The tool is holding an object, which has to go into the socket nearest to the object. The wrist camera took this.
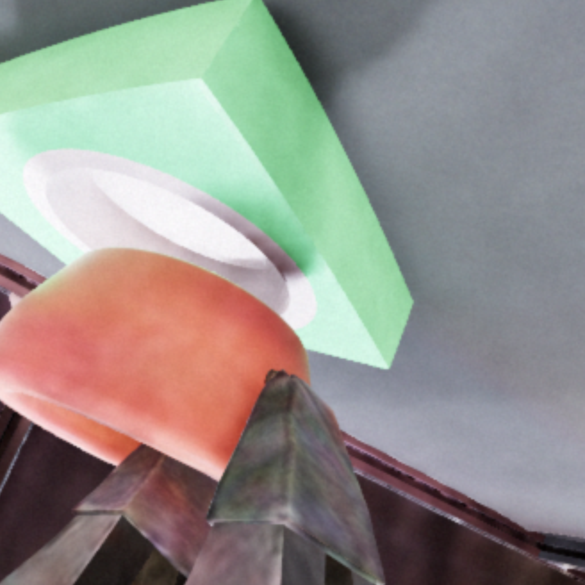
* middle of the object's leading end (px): (190, 318)
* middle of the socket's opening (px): (163, 252)
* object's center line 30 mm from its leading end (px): (130, 446)
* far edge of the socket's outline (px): (150, 286)
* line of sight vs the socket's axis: 71 deg
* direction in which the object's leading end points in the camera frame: [0.40, -0.86, 0.30]
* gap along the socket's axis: 19.9 mm
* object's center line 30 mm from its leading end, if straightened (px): (127, 446)
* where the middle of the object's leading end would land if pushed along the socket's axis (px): (229, 241)
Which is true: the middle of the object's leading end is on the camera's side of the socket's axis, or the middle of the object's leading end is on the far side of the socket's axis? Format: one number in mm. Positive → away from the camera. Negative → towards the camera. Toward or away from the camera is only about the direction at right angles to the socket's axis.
-26.6
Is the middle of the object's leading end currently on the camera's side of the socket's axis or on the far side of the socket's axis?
camera's side
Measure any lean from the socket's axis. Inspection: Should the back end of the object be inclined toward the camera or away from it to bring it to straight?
The back end should be inclined 7° away from the camera.
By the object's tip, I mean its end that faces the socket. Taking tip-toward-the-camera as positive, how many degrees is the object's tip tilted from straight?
-7 degrees
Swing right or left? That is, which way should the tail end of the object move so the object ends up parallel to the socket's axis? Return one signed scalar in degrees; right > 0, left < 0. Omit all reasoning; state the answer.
-1
